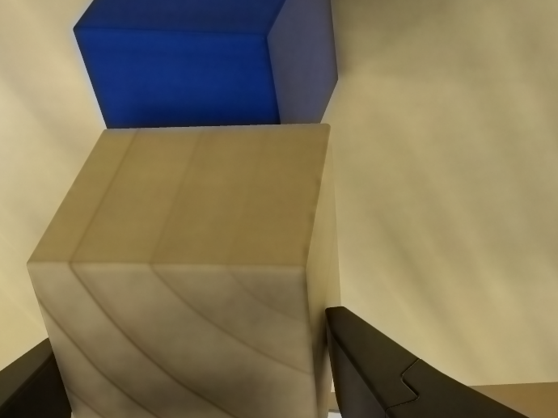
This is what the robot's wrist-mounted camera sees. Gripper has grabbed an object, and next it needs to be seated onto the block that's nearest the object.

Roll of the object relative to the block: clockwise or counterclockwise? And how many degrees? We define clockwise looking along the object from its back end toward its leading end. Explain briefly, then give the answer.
Across its leading end, its midline runs from (123,220) to (336,220)
Matched to the block, that would run from (123,219) to (336,221)
So it's rolled about 0°
Answer: 0 degrees
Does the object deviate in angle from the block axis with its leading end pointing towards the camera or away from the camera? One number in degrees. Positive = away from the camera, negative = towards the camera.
15
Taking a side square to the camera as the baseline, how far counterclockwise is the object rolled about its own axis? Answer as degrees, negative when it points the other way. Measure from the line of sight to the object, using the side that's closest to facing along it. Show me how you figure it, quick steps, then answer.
Across its leading end, its midline runs from (123,220) to (336,220)
Square to the camera, that would run from (122,188) to (331,252)
So it's rolled about 21° counterclockwise
Answer: 21
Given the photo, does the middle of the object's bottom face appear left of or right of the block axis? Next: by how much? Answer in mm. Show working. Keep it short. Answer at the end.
Leading end at (226,220), block at (184,115)
Gap along the axis ≈ 28.9 mm
Pushed straight on, it lands at (263,139)
Its miss has a component of 81.1 px right
Scale that way ≈ 3.89 px/mm
Offset = 81.1 / 3.89 = 20.8 mm
Answer: 20.8 mm right
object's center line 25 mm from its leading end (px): (205,287)
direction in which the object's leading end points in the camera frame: [0.23, -0.60, 0.77]
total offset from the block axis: 21.5 mm
